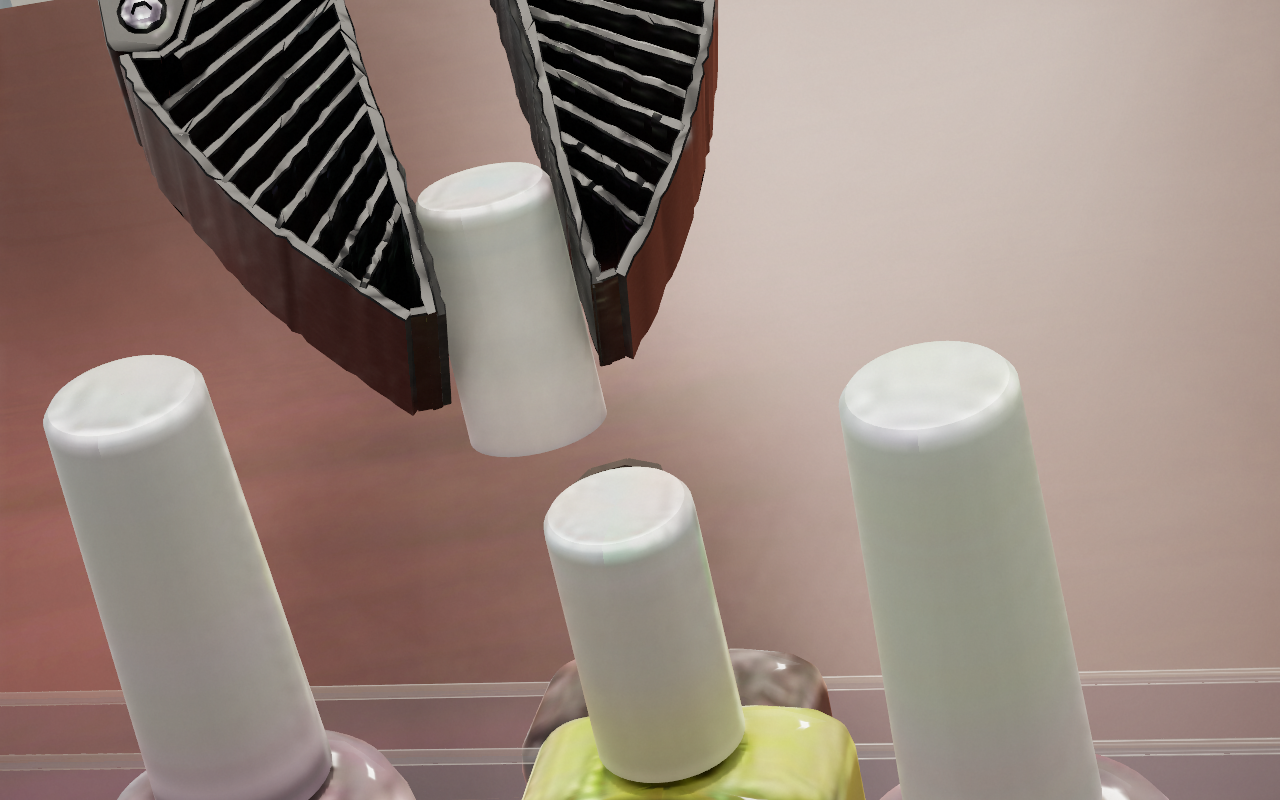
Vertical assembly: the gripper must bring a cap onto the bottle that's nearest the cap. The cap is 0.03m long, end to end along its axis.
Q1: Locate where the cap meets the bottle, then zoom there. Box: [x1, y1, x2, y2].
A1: [230, 80, 840, 690]
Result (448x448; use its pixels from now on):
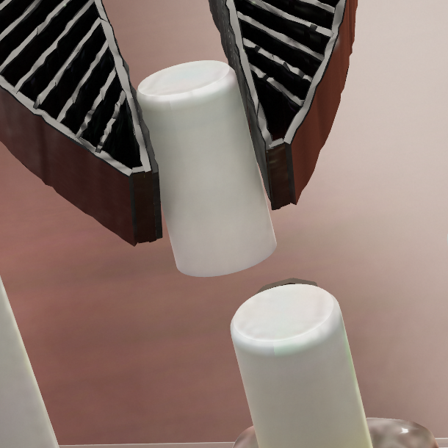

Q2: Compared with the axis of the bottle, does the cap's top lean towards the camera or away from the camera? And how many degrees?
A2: 7.9 degrees away

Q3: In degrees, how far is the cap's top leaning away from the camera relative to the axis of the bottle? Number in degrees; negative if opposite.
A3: 7.9

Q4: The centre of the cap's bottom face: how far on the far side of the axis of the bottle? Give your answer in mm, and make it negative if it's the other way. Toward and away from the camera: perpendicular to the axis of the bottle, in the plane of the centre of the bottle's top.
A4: -2

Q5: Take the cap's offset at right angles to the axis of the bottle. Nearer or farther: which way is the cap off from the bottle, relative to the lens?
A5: Nearer
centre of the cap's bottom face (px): (226, 254)
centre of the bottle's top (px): (284, 298)
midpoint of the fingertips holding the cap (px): (216, 195)
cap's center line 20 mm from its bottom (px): (198, 137)
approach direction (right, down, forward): [0.19, 0.84, 0.50]
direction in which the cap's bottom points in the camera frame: [0.21, 0.90, 0.38]
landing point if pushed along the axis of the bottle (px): (241, 314)
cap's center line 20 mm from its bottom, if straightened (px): (199, 145)
